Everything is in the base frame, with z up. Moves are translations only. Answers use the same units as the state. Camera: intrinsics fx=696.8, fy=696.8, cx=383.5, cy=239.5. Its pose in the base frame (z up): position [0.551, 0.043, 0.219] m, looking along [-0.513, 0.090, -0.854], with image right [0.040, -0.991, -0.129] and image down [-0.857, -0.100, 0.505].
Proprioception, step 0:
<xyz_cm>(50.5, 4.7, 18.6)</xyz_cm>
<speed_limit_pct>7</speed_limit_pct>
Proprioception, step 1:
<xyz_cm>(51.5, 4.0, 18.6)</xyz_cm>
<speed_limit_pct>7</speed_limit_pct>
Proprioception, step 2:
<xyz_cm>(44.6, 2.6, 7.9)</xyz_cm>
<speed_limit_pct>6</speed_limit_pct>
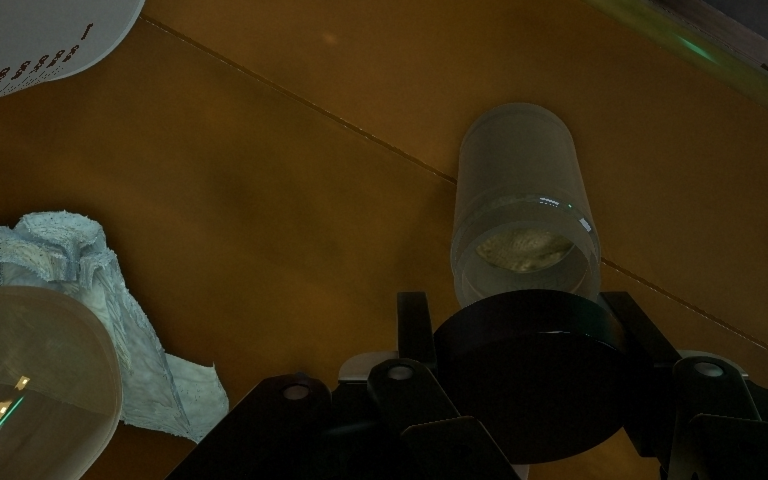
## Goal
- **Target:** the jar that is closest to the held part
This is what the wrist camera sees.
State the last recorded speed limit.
6%
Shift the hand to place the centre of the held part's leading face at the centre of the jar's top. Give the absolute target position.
(44.2, 2.3, 4.2)
